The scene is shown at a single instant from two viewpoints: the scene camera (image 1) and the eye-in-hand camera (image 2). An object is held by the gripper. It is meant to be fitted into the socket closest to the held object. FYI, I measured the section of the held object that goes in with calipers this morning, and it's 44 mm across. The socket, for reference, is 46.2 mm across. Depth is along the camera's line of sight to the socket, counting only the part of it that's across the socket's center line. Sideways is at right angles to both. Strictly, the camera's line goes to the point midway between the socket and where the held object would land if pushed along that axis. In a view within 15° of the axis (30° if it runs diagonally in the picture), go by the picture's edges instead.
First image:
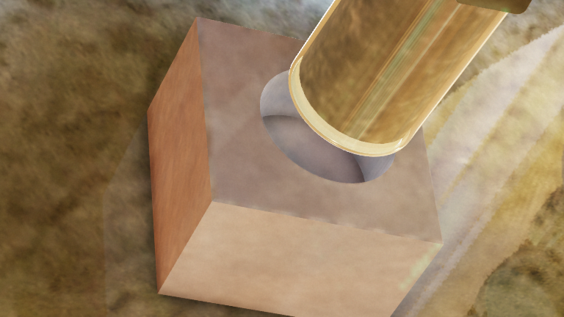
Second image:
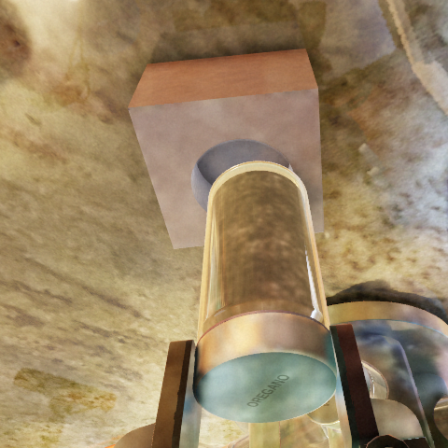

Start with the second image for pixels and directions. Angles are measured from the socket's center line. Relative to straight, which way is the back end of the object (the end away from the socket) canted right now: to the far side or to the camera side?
Far side
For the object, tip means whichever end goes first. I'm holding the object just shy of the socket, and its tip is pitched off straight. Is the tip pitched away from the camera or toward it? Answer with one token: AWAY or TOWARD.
TOWARD
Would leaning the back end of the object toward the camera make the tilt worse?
No
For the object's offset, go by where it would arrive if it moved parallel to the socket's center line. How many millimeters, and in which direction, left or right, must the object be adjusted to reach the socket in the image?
6.5 mm, left
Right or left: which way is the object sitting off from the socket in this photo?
right
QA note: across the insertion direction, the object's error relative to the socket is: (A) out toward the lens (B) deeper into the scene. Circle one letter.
B
